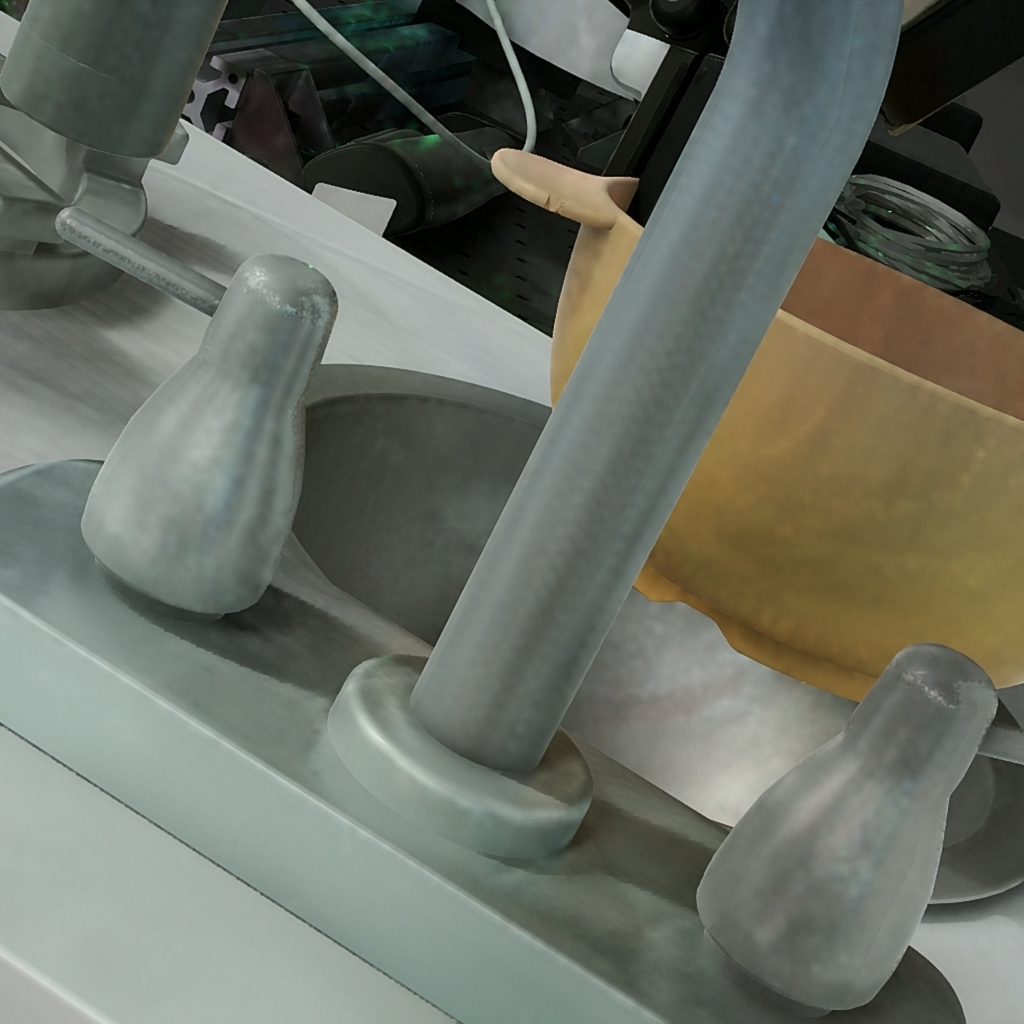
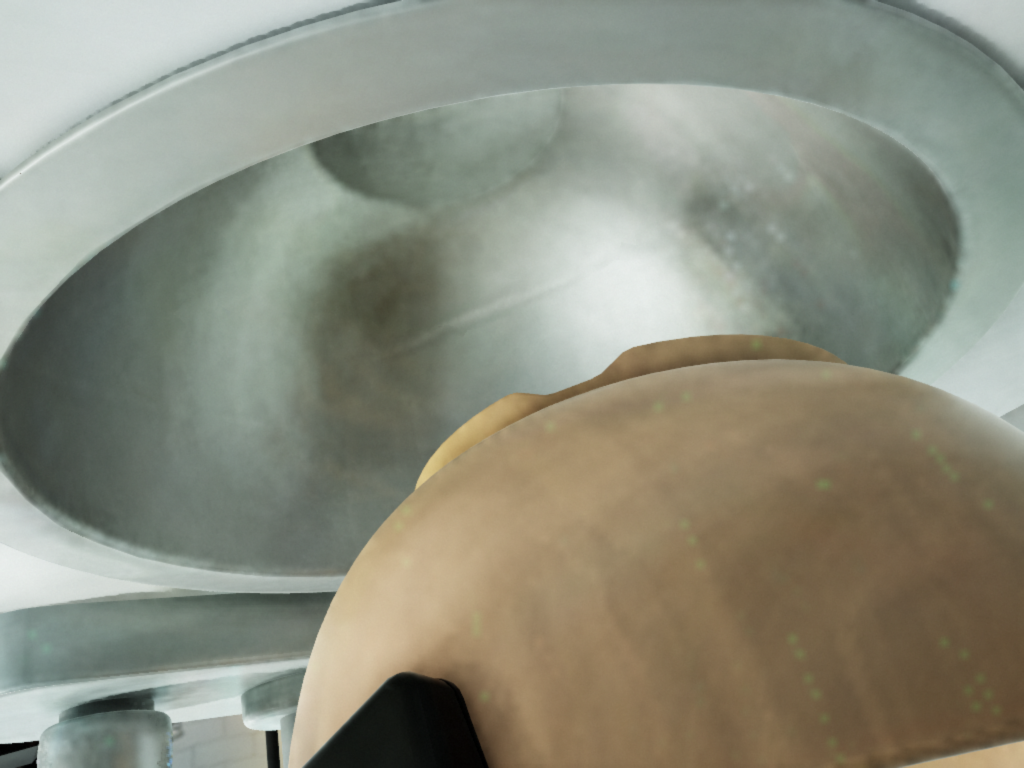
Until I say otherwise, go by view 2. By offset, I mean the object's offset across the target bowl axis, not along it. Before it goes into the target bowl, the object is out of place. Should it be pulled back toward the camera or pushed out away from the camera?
Pulled back

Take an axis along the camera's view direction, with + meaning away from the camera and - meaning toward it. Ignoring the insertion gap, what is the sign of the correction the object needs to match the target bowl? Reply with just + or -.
-

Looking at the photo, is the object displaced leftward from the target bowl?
No

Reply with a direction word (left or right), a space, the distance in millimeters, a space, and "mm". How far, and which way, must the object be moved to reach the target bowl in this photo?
left 19.4 mm

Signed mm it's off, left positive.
-19.4 mm

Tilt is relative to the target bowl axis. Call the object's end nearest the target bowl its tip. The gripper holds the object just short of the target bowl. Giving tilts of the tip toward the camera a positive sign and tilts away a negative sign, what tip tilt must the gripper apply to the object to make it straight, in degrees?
+7°

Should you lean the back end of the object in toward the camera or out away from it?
away
